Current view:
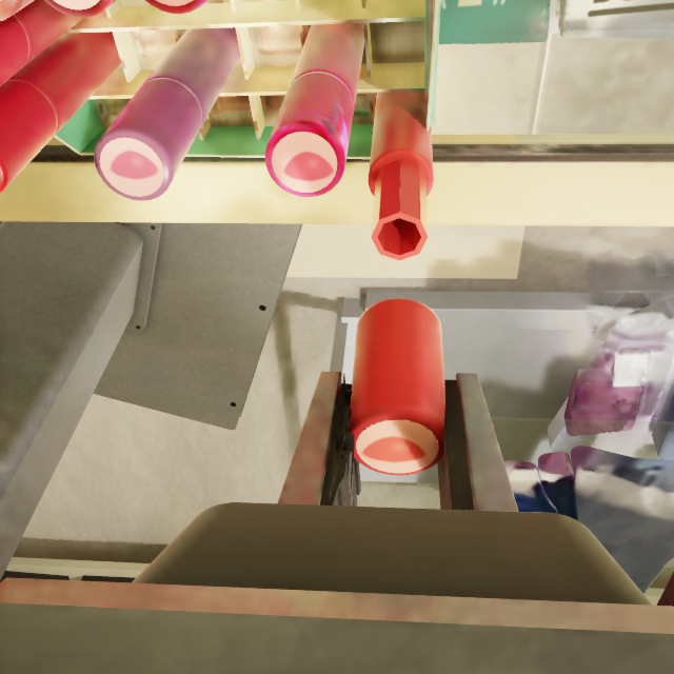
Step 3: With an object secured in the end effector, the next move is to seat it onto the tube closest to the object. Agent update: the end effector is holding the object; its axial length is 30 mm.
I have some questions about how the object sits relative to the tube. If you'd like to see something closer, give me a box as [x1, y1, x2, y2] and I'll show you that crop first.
[210, 160, 600, 550]
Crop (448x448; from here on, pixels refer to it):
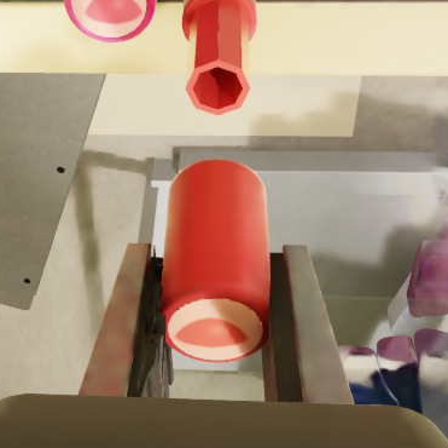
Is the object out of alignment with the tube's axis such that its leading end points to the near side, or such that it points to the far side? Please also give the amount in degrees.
1° to the near side
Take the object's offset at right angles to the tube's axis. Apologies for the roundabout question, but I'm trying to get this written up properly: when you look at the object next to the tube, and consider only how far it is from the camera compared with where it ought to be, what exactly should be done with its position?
Move it closer to the camera
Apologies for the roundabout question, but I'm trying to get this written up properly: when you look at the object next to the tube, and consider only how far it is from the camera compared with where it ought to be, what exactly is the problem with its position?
It's too far from the camera
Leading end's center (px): [217, 195]
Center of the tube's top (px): [217, 88]
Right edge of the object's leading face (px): [266, 196]
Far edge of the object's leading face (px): [216, 230]
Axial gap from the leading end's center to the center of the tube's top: 29 mm
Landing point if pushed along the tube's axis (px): [218, 103]
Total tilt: 1°
